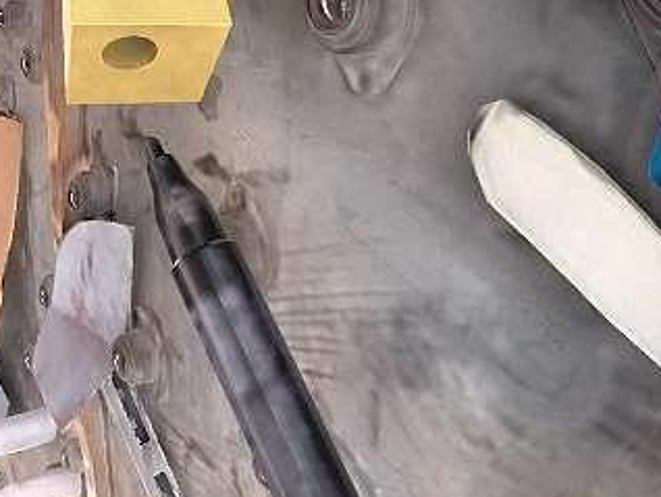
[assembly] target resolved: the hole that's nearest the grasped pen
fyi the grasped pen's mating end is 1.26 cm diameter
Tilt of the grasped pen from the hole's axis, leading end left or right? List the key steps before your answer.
Leading end at (148, 137)
50 mm back along its center line: (244, 344)
If it were straight, that would be at (178, 362)
The difference has a component of 67.6 px right
At about 5.09 px/mm, that's 67.6 / 5.09 = 13.3 mm
Its rear end leans asin(13.3 / 50) = 15° that way, so its leading end points left
So: Left
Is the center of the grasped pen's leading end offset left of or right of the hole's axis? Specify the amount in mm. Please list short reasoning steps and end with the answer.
Leading end at (148, 137), hole at (129, 53)
Gap along the axis ≈ 22.9 mm
Pushed straight in, it lands at (138, 55)
Its miss has a component of 8.1 px right
Scale that way ≈ 4.11 px/mm
Offset = 8.1 / 4.11 = 2.0 mm
So: Right, 2.0 mm
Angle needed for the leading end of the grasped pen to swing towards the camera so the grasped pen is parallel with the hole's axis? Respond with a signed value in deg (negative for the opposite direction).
1
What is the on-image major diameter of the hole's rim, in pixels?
56 px
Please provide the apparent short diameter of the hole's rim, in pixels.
33 px
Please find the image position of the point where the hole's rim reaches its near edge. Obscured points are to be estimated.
(127, 36)
